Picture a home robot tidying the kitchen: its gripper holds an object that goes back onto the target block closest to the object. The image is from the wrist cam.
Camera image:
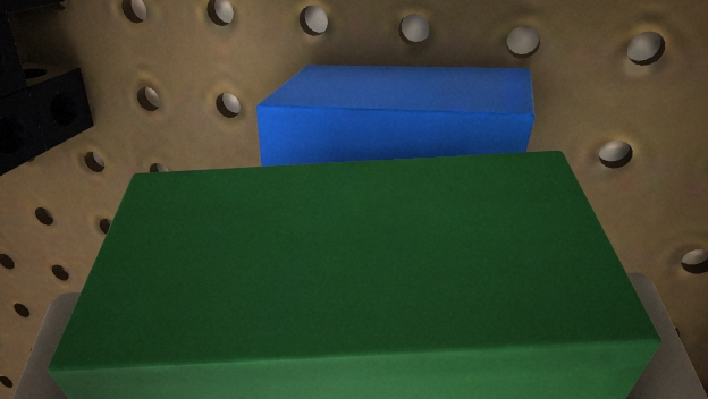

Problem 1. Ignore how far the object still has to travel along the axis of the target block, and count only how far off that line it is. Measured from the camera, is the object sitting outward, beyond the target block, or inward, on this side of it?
Inward
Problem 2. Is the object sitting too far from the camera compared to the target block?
No
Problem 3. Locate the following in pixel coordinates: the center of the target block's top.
[380, 238]
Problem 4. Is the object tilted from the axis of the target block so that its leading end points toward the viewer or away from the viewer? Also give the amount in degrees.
toward, 8°
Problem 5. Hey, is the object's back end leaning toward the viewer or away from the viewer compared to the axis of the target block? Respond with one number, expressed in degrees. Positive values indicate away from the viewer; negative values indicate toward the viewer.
8
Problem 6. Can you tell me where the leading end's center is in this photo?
[350, 292]
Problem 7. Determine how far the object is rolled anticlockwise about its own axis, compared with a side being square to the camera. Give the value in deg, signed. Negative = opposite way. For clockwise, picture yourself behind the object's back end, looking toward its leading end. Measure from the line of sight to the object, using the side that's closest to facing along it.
1
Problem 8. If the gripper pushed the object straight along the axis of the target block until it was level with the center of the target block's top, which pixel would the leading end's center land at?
[380, 220]
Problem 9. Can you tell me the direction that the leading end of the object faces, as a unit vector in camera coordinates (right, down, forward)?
[-0.02, -0.66, 0.75]
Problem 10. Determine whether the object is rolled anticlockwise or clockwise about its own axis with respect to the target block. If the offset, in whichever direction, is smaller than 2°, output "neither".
neither
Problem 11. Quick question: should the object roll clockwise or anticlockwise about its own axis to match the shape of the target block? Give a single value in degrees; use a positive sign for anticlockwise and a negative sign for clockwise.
0
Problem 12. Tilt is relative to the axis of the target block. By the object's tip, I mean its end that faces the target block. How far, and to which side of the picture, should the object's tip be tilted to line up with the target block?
19° to the right
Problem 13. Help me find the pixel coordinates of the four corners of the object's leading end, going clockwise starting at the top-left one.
[126, 166], [563, 149], [498, 376], [212, 386]
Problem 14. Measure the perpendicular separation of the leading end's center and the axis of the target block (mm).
4.7 mm
